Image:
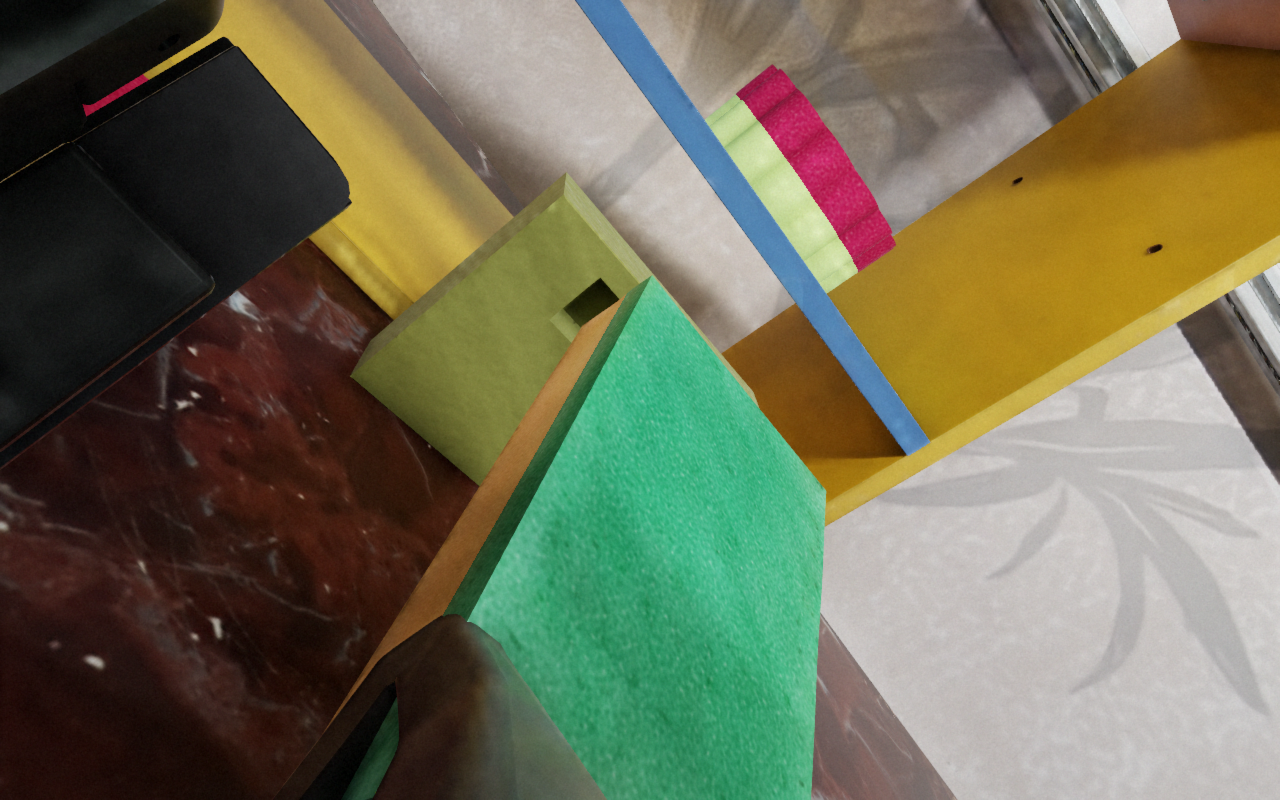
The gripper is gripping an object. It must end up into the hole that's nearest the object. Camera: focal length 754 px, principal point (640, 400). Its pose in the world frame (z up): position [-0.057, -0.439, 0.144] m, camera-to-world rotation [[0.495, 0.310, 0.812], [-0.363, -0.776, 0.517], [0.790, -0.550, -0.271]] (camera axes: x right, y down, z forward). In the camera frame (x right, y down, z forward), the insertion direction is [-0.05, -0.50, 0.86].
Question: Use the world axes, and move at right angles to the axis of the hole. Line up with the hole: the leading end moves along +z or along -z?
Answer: -z
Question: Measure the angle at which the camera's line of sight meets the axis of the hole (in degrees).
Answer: 28.1 deg
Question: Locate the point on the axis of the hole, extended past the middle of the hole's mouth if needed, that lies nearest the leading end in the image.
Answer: (656, 515)
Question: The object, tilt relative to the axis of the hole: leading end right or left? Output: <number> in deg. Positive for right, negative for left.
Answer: 17.1
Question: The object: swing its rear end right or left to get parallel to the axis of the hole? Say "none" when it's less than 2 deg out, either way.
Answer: Right
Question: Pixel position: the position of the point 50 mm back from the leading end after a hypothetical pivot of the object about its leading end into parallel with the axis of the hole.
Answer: (745, 551)
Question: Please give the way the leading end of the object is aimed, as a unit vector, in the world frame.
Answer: [0.60, 0.75, 0.27]
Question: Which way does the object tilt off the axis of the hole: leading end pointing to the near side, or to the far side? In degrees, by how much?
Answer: Near side, 1.2 deg
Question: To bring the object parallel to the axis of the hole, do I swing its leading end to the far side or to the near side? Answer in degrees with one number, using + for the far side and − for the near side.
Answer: 1.2
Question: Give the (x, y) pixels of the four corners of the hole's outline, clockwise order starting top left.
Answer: (548, 318), (600, 277), (724, 416), (674, 450)
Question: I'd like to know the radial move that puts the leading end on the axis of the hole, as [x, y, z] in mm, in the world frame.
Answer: [15.0, -9.1, -28.7]
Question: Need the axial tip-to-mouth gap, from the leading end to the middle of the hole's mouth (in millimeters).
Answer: 79.6 mm
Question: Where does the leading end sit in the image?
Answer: (708, 408)
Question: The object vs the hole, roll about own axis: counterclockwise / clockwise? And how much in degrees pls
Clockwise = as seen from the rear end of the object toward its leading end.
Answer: Counterclockwise, 1.0 deg
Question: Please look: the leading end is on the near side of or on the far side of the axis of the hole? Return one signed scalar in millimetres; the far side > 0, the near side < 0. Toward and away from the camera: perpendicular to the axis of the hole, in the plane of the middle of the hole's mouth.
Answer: -28.9
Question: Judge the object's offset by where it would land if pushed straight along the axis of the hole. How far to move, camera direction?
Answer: 28.9 mm away from the camera.
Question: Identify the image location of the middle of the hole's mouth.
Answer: (640, 369)
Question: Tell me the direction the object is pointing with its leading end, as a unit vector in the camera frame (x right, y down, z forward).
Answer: [0.23, -0.55, 0.80]
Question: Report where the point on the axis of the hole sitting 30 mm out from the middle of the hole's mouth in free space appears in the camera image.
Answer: (645, 414)
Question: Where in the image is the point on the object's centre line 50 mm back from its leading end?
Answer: (664, 560)
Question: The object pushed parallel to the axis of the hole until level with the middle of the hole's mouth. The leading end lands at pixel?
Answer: (676, 284)
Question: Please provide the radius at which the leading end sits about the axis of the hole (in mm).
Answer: 33.6 mm
